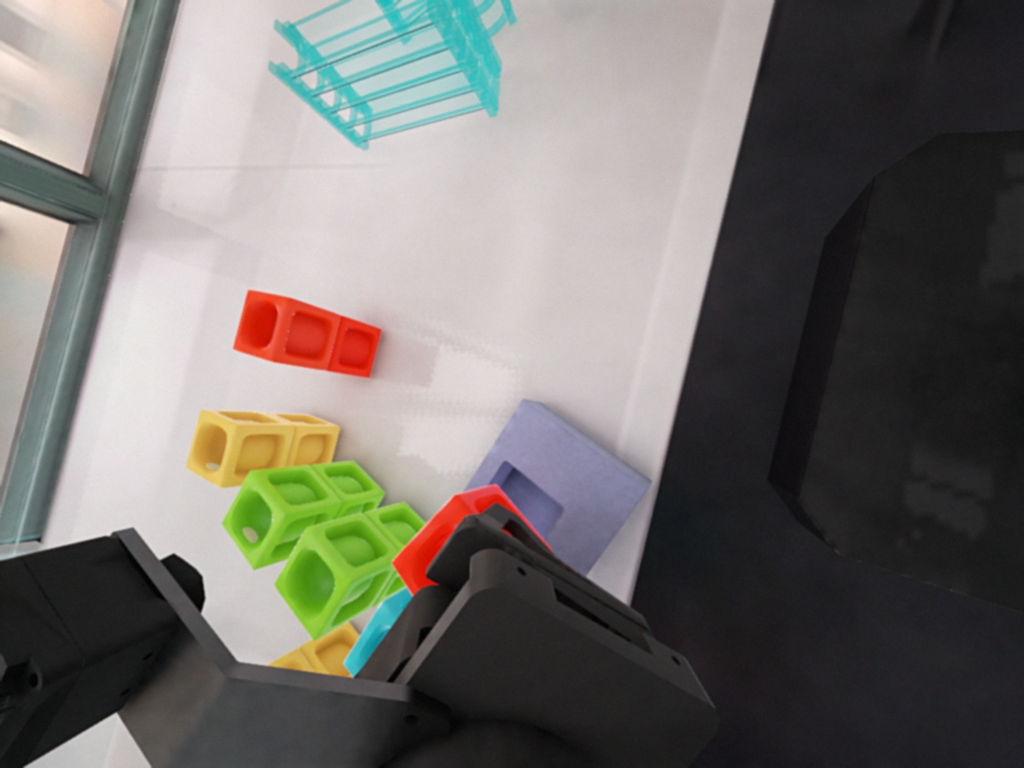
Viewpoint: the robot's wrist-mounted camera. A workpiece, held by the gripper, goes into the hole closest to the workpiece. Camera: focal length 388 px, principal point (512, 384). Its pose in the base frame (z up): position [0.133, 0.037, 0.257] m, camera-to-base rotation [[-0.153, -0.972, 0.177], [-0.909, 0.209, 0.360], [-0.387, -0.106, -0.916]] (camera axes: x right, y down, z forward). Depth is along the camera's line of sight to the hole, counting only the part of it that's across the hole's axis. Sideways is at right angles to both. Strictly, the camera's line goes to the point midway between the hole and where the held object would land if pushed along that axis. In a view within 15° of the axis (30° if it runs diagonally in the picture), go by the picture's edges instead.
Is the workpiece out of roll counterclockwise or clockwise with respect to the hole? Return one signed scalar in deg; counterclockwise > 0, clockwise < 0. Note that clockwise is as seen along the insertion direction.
-10

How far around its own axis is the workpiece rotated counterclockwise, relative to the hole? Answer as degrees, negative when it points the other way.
-10

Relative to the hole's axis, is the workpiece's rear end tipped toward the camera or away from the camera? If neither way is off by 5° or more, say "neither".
neither

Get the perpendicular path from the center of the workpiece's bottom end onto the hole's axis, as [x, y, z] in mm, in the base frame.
[9.0, 3.3, 0.0]

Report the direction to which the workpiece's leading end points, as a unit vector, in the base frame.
[-0.02, 0.04, -1.00]

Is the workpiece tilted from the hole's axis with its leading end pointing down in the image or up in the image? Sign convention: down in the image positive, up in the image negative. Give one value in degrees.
0

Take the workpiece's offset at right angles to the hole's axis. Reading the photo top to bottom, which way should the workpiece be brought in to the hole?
Toward the top

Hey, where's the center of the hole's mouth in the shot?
(513, 513)

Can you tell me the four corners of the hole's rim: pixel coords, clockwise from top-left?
(504, 458), (565, 508), (521, 571), (466, 518)

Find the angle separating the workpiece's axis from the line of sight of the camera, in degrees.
27°

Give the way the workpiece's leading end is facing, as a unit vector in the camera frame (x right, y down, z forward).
[0.35, 0.13, 0.93]

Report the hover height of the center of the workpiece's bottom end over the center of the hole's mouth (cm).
3.49 cm

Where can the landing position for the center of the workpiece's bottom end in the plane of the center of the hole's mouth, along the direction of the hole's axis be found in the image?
(520, 528)

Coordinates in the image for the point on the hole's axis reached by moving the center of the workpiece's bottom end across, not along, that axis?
(487, 527)
